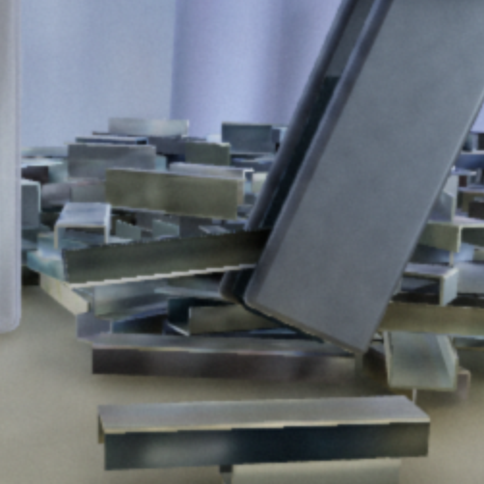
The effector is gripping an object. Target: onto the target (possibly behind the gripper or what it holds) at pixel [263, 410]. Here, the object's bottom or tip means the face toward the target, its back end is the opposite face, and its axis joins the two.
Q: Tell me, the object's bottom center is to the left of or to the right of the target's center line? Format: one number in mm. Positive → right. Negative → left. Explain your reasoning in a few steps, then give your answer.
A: Bottom at (215, 269), target at (263, 410)
Gap along the axis ≈ 16.2 mm
Pushed straight on, it lands at (213, 360)
Its miss has a component of 51.7 px left
Scale that way ≈ 6.12 px/mm
Offset = 51.7 / 6.12 = 8.4 mm
Answer: -8.4

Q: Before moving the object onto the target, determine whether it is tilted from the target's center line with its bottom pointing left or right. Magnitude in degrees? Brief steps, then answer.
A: Bottom at (215, 269)
10 mm back along its center line: (208, 211)
If it were straight, that would be at (216, 211)
The difference has a component of 7.8 px left
At about 5.88 px/mm, that's 7.8 / 5.88 = 1.3 mm
Its back end leans asin(1.3 / 10) = 7° that way, so its bottom points right
Answer: Right, 7 deg

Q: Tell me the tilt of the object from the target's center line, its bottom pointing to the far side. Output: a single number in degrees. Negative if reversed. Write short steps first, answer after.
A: If it were straight, the object would be seen about 80° from end-on
It's seen about 86° from end-on
Its back end leans 86 - 80 = 6° to the far side, so its bottom points to the near side
Answer: -6

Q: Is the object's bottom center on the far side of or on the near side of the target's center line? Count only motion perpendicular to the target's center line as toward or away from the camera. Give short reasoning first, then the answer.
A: Bottom at (215, 269), target at (263, 410)
Gap along the axis ≈ 16.2 mm
Pushed straight on, it lands at (213, 360)
Its miss has a component of 47.9 px to the far side
Scale that way ≈ 1.62 px/mm
Offset = 47.9 / 1.62 = 29.6 mm
Answer: Far side

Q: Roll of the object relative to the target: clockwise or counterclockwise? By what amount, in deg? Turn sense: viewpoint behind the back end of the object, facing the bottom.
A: Counterclockwise, 1 deg

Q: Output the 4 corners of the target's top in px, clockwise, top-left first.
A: (95, 402), (402, 394), (431, 417), (102, 429)

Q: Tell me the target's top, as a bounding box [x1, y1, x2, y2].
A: [95, 394, 431, 429]

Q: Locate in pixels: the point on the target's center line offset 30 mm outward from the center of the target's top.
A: (270, 210)

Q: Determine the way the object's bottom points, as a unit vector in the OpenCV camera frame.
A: [0.10, 0.98, 0.16]

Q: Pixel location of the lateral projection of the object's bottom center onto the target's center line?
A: (267, 305)
